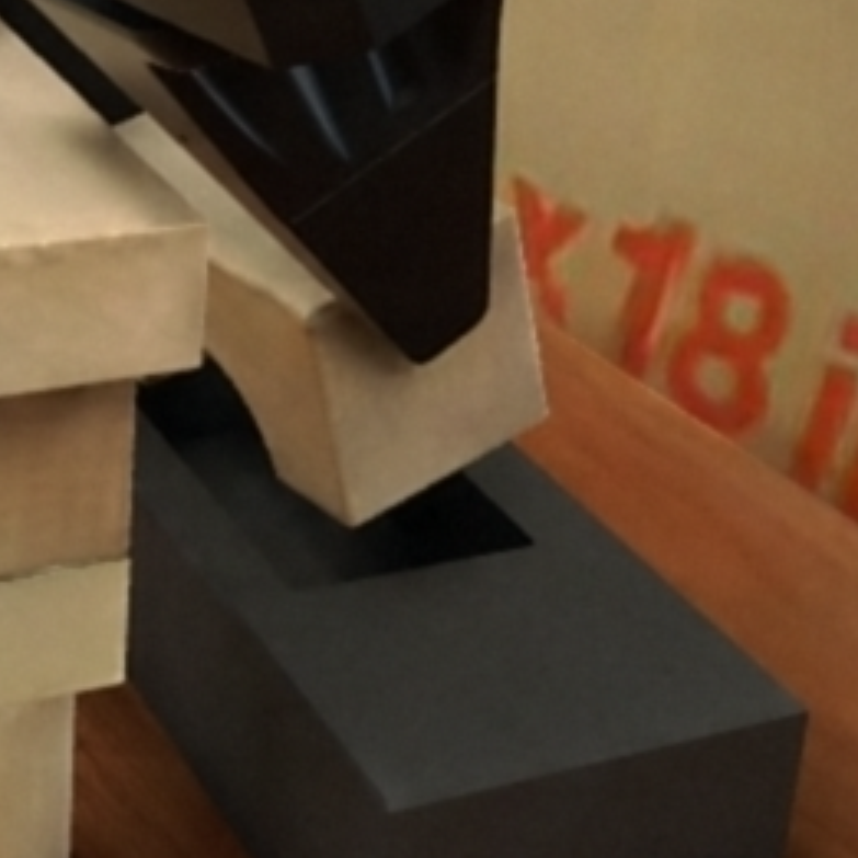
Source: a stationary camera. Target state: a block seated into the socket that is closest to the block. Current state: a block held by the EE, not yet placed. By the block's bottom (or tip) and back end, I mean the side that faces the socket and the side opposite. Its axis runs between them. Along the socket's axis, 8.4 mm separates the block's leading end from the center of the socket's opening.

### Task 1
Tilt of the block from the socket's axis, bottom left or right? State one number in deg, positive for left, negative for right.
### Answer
-14

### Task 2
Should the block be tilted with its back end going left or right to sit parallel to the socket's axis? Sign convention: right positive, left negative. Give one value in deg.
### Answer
+14

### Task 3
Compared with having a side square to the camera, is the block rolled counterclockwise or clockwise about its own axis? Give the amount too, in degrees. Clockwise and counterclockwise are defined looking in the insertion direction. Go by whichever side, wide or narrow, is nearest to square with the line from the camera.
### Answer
28 deg counterclockwise

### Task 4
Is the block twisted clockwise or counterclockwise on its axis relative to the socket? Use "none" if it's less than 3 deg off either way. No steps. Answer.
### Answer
Counterclockwise

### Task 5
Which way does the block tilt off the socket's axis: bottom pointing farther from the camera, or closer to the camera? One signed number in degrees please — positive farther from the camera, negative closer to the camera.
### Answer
+6
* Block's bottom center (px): (306, 382)
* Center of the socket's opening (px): (300, 441)
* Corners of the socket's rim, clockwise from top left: (91, 352), (306, 321), (538, 544), (292, 592)
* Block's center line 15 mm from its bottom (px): (284, 279)
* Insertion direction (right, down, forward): [-0.07, 0.93, 0.35]
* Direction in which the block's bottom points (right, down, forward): [0.18, 0.89, 0.43]
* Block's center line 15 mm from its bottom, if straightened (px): (314, 272)
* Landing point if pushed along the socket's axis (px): (301, 441)
